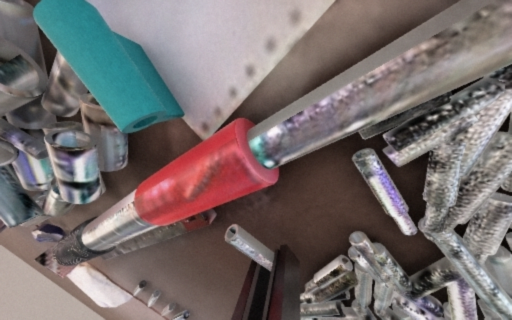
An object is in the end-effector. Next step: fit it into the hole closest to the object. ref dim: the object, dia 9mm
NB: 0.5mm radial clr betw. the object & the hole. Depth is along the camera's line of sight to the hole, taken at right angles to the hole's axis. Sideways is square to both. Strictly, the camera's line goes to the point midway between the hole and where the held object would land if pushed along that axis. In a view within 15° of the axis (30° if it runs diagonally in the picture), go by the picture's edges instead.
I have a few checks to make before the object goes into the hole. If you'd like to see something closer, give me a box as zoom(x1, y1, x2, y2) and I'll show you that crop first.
zoom(70, 60, 330, 320)
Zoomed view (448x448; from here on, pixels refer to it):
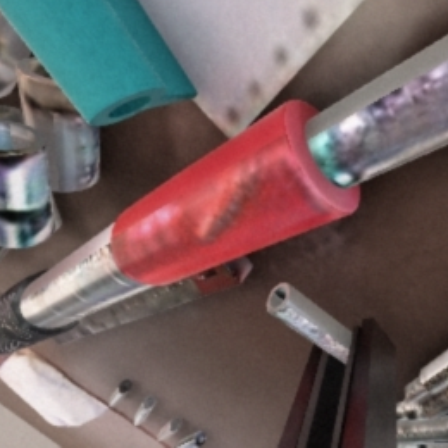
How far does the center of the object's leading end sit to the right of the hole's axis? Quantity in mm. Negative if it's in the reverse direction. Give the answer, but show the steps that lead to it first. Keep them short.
Leading end at x=277, y=297, hole at x=130, y=106
Gap along the axis ≈ 60.0 mm
Pushed straight in, it lands at x=137, y=101
Its miss has a component of 8.9 px right
Scale that way ≈ 4.79 px/mm
Offset = 8.9 / 4.79 = 1.9 mm
Final answer: 1.9
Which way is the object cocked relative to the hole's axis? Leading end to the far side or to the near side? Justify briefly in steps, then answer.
If it were straight, the object would be seen about 118° from end-on
It's seen about 127° from end-on
Its tail end leans 127 - 118 = 9° to the far side, so its leading end points to the near side
Final answer: Near side
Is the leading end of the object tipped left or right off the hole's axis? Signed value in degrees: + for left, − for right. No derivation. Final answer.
14
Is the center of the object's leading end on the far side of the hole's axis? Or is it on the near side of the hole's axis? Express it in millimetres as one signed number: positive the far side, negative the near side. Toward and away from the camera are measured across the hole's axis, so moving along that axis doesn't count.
-2.2
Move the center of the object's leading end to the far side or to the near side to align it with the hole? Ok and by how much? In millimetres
Far side, 2.2 mm
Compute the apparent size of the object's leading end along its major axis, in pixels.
36 px
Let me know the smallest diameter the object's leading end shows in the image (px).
19 px
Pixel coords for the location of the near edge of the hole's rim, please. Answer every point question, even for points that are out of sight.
x=126, y=102
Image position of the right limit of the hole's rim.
x=151, y=97
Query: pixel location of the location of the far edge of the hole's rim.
x=134, y=111
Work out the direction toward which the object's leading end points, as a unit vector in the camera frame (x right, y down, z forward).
[-0.59, -0.67, -0.46]
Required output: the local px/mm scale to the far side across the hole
1.1
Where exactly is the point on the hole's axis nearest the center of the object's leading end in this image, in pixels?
x=270, y=298
